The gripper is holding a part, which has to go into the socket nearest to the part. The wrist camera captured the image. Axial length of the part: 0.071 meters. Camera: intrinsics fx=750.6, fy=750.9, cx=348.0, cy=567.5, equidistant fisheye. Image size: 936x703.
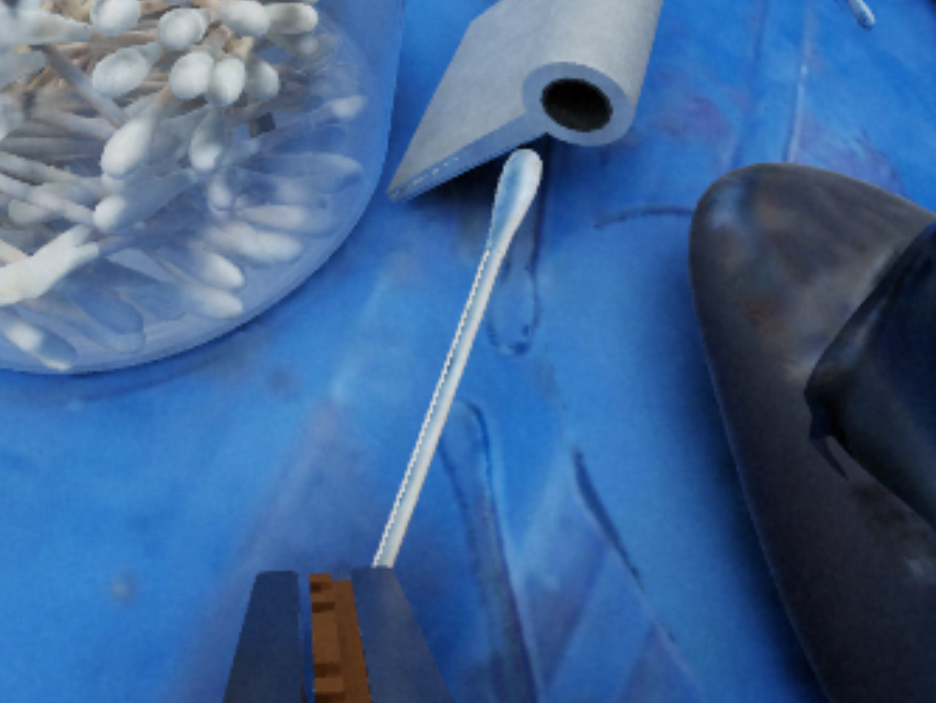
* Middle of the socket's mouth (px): [576, 105]
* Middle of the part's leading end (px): [529, 153]
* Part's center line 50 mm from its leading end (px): [390, 546]
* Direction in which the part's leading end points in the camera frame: [0.34, -0.94, 0.00]
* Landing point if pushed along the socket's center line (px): [534, 139]
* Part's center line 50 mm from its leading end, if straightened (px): [383, 535]
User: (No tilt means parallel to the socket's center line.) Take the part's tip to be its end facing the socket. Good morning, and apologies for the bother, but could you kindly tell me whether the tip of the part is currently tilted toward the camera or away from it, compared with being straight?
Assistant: Toward
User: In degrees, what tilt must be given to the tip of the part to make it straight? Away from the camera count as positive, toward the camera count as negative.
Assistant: +8°
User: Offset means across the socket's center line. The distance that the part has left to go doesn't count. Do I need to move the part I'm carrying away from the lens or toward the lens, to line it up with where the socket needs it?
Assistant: I need to move it toward the lens.
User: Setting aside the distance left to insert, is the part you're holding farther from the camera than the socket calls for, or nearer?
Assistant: Farther
